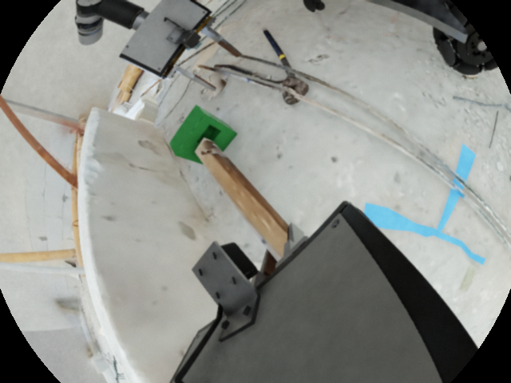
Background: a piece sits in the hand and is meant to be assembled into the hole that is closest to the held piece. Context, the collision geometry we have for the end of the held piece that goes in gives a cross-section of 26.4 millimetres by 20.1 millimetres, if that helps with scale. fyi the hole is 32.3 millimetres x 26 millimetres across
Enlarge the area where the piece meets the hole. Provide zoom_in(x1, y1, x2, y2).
zoom_in(140, 90, 240, 190)
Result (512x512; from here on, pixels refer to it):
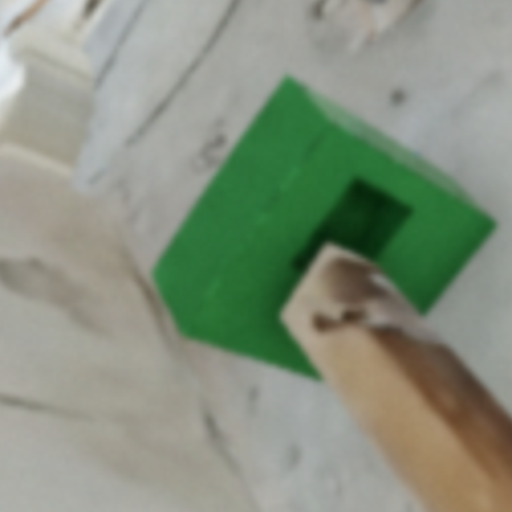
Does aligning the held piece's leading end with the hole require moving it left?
no
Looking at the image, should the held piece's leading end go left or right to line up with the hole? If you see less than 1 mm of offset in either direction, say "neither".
right
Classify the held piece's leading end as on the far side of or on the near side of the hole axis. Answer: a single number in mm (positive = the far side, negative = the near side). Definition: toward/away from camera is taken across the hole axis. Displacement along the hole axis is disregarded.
+7.3
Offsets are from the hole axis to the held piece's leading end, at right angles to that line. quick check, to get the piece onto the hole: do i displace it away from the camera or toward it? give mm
toward the camera, 7.3 mm
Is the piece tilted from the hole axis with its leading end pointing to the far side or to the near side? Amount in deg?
far side, 3 degrees
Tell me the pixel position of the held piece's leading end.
(327, 288)
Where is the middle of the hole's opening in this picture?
(352, 236)
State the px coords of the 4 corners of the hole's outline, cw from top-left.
(355, 176), (414, 209), (350, 292), (289, 265)
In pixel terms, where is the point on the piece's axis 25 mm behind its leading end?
(361, 335)
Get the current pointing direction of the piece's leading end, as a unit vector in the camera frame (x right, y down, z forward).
[-0.56, -0.67, 0.49]
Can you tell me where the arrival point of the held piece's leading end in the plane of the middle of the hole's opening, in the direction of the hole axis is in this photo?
(323, 283)
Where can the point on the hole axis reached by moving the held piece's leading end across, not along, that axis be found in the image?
(357, 242)
